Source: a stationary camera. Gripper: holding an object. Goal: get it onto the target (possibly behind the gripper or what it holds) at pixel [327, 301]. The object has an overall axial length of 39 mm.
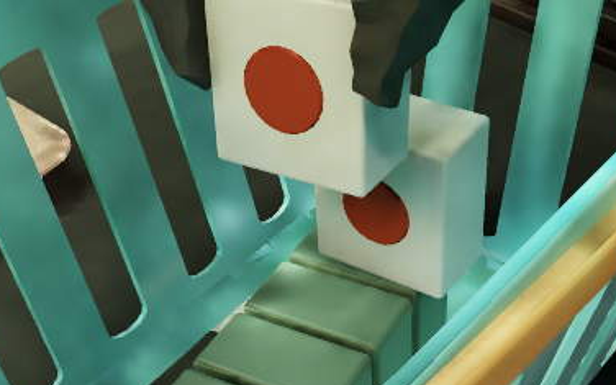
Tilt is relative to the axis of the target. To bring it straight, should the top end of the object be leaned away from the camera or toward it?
Lean it 4 degrees toward the camera.
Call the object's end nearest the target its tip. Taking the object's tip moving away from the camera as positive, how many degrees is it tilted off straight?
-4°
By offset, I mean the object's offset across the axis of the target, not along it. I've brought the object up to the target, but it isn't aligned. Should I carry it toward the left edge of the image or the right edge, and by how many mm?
The right edge, 1.2 mm
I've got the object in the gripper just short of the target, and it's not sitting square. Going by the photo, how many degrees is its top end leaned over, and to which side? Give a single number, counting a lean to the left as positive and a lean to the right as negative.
-2°
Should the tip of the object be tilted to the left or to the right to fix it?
The tip should be tilted to the right.
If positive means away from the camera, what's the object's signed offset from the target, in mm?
-1.7 mm
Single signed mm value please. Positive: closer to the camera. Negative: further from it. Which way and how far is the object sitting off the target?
1.7
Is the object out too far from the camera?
No
